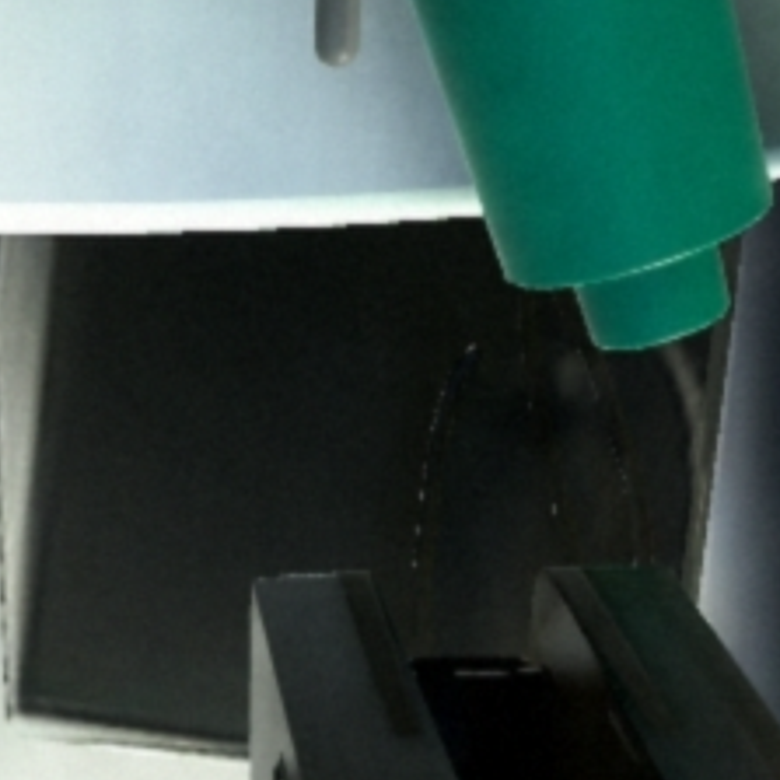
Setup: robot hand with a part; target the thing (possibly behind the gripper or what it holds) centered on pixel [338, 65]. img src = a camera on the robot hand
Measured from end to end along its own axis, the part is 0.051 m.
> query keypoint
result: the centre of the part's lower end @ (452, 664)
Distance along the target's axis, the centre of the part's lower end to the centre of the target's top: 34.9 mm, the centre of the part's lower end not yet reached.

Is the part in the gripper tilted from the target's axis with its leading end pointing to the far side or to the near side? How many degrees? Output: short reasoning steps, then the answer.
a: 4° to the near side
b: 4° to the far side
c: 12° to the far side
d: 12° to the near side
If it were straight, the part would be seen about 91° from end-on
It's seen about 95° from end-on
Its rear end leans 95 - 91 = 4° to the far side, so its leading end points to the near side
Answer: a

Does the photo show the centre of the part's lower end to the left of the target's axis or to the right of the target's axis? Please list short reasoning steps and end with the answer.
Leading end at (452, 664), target at (338, 65)
Gap along the axis ≈ 34.9 mm
Pushed straight on, it lands at (424, 57)
Its miss has a component of 85.9 px right
Scale that way ≈ 17.79 px/mm
Offset = 85.9 / 17.79 = 4.8 mm
Answer: Right

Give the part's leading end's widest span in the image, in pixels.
218

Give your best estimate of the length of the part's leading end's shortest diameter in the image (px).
20

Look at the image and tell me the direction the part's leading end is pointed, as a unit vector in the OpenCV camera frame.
[-0.04, -0.99, -0.09]

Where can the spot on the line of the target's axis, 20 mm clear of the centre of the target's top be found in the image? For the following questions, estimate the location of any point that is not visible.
(354, 411)
